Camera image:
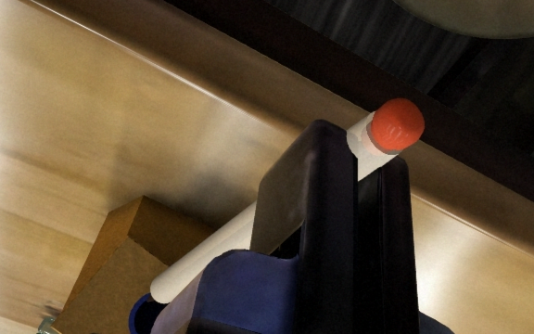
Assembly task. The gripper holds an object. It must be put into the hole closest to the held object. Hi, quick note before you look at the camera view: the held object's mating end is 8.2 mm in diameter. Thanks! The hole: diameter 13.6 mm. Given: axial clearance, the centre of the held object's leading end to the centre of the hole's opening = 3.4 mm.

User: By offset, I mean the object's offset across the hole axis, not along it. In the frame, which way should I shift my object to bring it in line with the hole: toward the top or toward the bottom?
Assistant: bottom
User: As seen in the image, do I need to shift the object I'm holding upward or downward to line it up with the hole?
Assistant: downward
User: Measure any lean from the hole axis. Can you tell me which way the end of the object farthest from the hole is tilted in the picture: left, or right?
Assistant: Right
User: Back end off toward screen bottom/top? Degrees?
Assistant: Toward screen top, 13°
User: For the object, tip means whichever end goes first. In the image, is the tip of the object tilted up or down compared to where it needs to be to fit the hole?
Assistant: down
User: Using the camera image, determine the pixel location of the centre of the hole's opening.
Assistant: (157, 319)
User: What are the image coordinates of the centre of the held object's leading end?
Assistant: (147, 300)
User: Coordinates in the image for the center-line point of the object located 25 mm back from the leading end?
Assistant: (175, 280)
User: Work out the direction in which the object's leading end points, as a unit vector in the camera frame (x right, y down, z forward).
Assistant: [-0.55, 0.45, 0.71]
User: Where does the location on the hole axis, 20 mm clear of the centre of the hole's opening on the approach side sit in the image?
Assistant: (163, 322)
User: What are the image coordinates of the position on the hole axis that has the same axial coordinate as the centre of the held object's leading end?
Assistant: (158, 319)
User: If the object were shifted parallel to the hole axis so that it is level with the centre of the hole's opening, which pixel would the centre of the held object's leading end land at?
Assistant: (147, 300)
